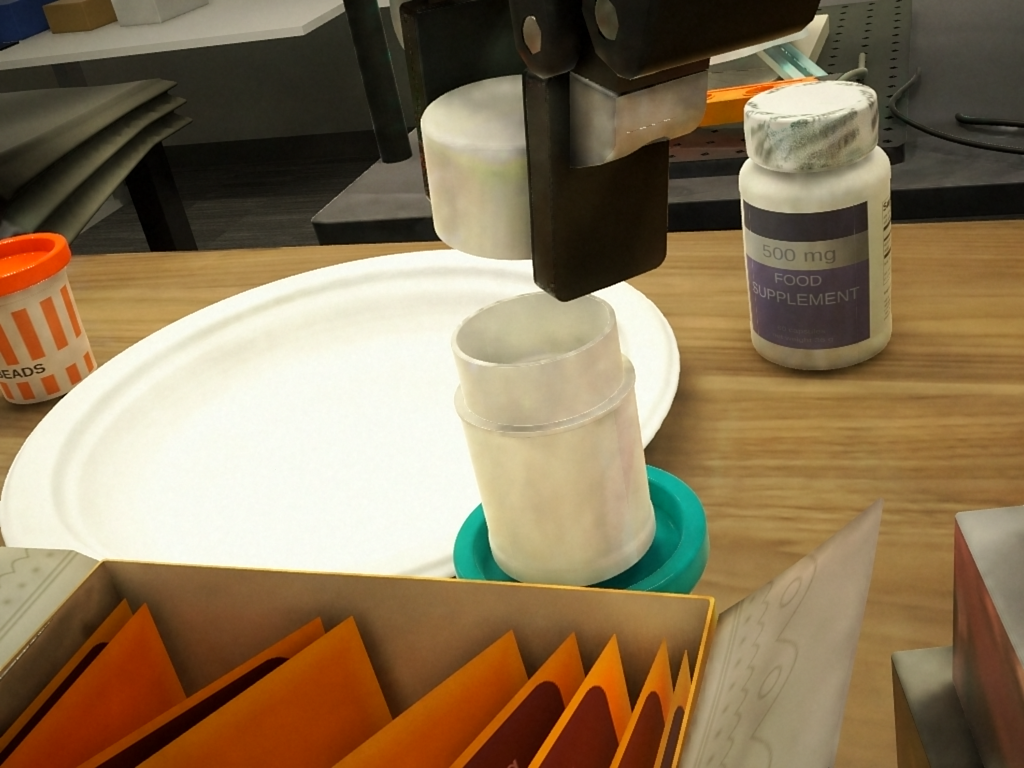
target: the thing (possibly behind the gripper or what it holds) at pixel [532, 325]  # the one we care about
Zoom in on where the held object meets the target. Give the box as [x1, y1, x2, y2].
[320, 170, 740, 590]
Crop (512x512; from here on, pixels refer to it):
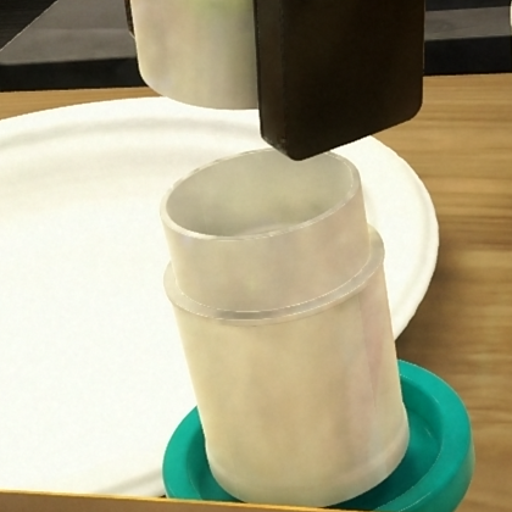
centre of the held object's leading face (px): [254, 55]
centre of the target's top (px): [258, 189]
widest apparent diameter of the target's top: 204 px
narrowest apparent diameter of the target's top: 89 px
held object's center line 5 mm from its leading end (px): [252, 23]
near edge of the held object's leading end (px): [264, 110]
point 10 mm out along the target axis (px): [247, 126]

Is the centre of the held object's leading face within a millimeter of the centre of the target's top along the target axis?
no
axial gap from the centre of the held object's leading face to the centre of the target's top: 18.7 mm
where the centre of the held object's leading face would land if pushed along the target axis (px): [276, 173]
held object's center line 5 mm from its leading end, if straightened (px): [248, 22]

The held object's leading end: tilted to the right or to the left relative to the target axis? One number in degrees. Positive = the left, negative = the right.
5

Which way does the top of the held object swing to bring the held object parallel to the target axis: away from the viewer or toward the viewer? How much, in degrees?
away, 6°

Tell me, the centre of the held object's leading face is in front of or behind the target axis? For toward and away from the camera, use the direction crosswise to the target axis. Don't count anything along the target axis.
behind

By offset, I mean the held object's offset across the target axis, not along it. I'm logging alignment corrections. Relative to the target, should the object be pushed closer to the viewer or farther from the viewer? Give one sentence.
It should be pushed closer to the viewer.
